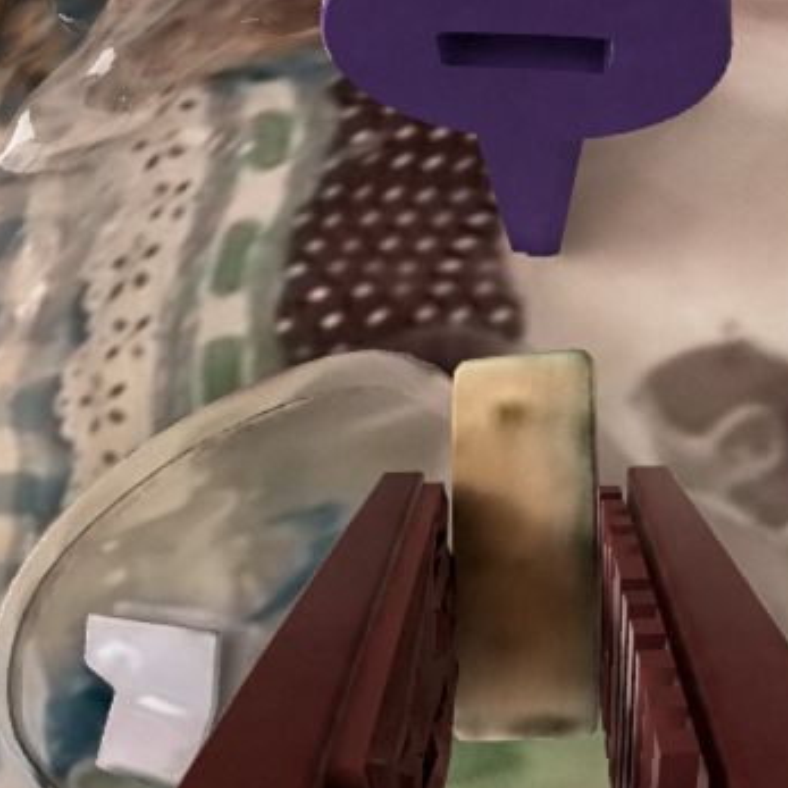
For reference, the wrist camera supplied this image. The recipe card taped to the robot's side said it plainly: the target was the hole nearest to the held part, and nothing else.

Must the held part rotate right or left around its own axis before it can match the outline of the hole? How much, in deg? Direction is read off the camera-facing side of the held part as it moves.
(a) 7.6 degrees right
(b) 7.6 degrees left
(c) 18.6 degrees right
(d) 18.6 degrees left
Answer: a

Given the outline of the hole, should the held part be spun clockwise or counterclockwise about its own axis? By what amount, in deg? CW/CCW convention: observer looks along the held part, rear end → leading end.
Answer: clockwise, 7.6 degrees

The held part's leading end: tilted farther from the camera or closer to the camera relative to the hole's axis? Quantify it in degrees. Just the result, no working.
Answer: closer, 8.1 degrees

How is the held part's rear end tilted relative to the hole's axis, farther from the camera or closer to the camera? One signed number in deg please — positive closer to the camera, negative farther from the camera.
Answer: -8.1
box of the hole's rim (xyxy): [434, 32, 613, 74]
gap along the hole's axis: 27.2 mm

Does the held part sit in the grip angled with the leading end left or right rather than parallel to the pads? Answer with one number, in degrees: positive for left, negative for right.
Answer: -0.2
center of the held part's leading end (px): (526, 351)

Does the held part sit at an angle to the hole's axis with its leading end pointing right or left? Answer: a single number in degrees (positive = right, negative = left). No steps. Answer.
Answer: -5.1
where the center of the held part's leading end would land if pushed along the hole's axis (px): (544, 100)
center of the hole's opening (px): (524, 52)

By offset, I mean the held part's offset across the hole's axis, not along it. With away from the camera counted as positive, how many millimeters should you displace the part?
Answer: -9.0 mm

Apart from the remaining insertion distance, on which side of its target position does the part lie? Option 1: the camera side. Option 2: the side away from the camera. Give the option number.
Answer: 2

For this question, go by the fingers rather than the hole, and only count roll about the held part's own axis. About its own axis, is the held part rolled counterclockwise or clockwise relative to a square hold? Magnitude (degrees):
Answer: counterclockwise, 8.9 degrees
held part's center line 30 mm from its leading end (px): (531, 662)
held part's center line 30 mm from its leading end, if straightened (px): (504, 671)
